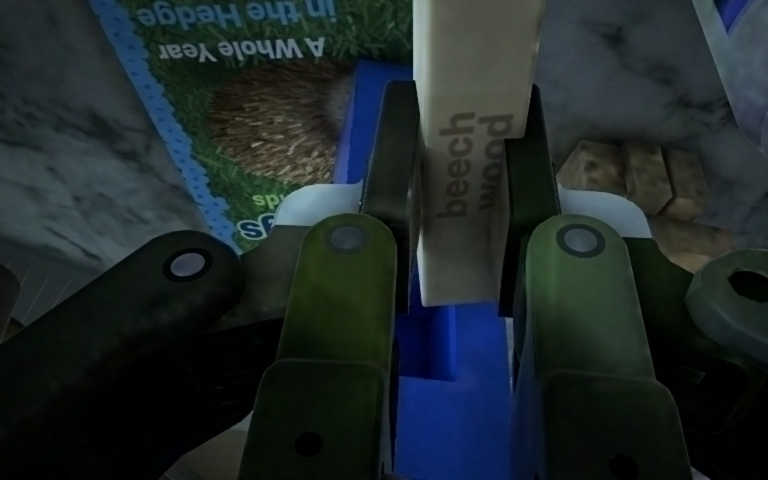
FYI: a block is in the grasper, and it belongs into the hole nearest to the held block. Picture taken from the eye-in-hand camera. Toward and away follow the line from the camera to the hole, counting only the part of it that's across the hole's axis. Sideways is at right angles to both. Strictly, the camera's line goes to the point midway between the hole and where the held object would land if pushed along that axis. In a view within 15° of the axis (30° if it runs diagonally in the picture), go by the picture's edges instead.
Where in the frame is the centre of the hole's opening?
(418, 323)
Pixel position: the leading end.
(453, 258)
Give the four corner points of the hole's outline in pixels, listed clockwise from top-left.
(382, 268), (454, 279), (456, 382), (377, 372)
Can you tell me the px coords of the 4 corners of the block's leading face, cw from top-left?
(413, 217), (481, 212), (498, 303), (422, 309)
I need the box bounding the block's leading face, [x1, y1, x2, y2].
[413, 212, 498, 309]
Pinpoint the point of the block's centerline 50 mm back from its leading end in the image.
(457, 49)
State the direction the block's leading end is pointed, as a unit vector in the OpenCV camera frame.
[0.07, 0.67, 0.74]
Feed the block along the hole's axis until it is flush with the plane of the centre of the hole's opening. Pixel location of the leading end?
(418, 322)
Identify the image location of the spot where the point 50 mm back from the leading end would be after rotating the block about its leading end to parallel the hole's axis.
(549, 79)
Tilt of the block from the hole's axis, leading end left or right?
right
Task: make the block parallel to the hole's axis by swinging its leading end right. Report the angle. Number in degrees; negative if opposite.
-17
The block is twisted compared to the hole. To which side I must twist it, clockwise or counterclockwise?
Clockwise
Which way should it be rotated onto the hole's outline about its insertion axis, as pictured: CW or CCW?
CW
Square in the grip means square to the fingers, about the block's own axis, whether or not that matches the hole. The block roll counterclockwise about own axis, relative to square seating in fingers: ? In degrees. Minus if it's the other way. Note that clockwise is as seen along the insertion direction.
7
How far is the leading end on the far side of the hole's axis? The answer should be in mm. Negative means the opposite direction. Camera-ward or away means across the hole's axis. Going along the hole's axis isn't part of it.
0
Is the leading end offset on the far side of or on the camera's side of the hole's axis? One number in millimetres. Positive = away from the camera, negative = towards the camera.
0
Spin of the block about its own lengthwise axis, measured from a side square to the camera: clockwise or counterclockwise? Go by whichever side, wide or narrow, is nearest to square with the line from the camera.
counterclockwise
